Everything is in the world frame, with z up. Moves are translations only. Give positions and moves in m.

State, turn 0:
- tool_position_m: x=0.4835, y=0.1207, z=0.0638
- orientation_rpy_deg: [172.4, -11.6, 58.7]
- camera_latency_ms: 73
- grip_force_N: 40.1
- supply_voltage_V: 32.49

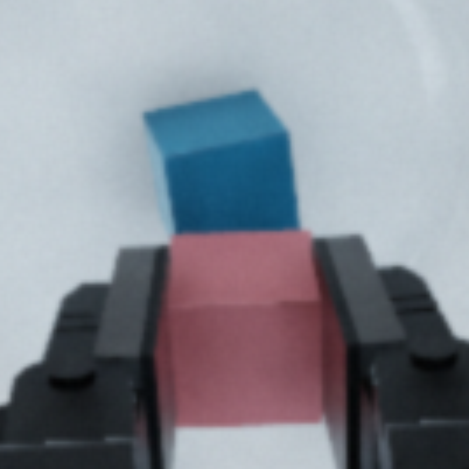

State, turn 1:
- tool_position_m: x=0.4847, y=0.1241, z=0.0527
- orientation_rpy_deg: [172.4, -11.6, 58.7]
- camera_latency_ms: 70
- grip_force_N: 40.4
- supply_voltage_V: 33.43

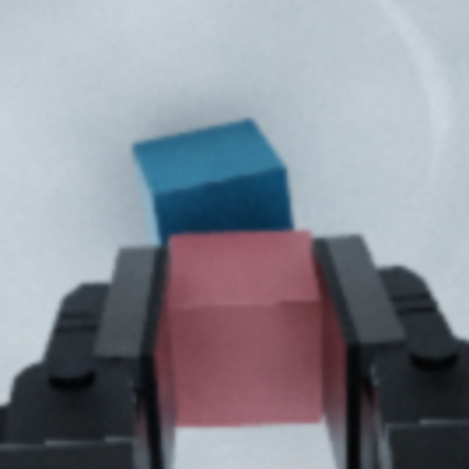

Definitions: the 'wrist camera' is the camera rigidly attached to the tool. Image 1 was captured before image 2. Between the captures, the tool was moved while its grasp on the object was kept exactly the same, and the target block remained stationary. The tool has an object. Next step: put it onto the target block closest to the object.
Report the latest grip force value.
40.4 N
